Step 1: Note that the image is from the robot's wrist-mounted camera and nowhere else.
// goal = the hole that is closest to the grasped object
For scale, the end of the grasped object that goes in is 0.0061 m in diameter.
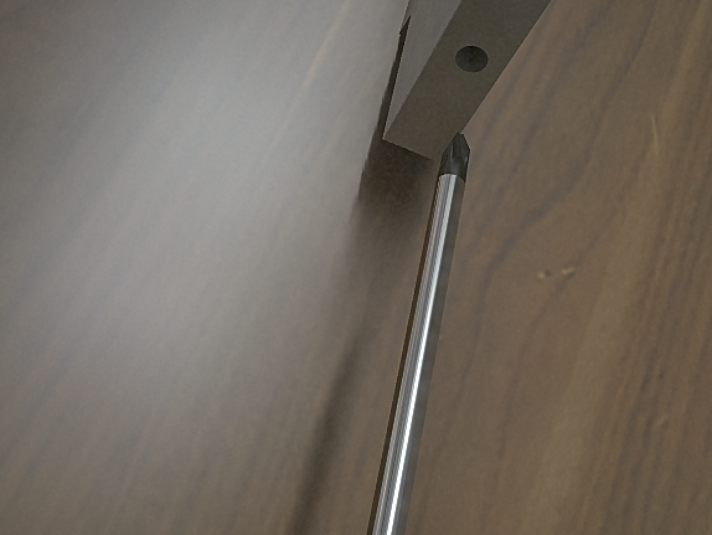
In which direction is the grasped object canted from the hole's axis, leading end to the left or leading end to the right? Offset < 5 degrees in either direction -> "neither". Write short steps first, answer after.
Leading end at (459, 135)
50 mm back along its center line: (422, 332)
If it were straight, that would be at (425, 334)
The difference has a component of 4.1 px to the left
At about 5.58 px/mm, that's 4.1 / 5.58 = 0.7 mm
Its tail end leans asin(0.7 / 50) = 1° that way, so its leading end points to the right
Final answer: neither
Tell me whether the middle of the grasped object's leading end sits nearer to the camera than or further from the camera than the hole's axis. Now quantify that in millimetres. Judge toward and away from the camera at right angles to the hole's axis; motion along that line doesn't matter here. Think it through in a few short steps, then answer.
Leading end at (459, 135), hole at (471, 59)
Gap along the axis ≈ 26.3 mm
Pushed straight in, it lands at (473, 50)
Its miss has a component of 8.7 px nearer to the camera
Scale that way ≈ 3.63 px/mm
Offset = 8.7 / 3.63 = 2.4 mm
Final answer: nearer, 2.4 mm
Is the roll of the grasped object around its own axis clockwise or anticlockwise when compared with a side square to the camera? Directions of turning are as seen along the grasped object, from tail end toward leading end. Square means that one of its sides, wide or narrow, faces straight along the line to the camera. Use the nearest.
clockwise
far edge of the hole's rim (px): (469, 72)
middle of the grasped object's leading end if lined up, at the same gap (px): (457, 143)
